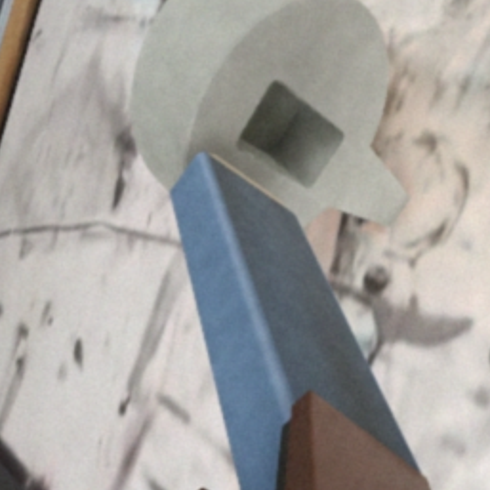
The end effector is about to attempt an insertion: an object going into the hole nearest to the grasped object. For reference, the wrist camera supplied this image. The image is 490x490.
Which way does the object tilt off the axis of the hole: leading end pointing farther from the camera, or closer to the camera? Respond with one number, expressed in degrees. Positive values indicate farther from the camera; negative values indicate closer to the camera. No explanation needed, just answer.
20
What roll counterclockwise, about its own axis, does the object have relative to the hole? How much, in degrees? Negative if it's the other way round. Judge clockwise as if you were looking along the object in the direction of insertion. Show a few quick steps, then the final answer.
Across its leading end, its midline runs from (218, 216) to (249, 178)
Matched to the hole, that would run from (218, 217) to (248, 178)
So it's rolled about 1° clockwise
Final answer: -1
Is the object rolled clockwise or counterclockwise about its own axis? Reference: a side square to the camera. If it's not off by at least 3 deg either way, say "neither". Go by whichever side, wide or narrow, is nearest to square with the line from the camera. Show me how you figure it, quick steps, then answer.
Across its leading end, its midline runs from (218, 216) to (249, 178)
Square to the camera, that would run from (209, 206) to (257, 188)
So it's rolled about 33° counterclockwise
Final answer: Counterclockwise
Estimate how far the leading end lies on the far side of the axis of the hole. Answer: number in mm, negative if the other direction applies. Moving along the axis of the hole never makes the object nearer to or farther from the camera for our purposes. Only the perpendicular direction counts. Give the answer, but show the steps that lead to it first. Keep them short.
Leading end at (233, 197), hole at (294, 140)
Gap along the axis ≈ 8.3 mm
Pushed straight in, it lands at (218, 183)
Its miss has a component of 35.8 px closer to the camera
Scale that way ≈ 2.2 px/mm
Offset = 35.8 / 2.2 = 16.3 mm
Final answer: -16.3
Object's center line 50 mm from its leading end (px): (274, 308)
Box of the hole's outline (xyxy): [233, 75, 346, 190]
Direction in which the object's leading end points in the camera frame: [-0.27, -0.75, 0.61]
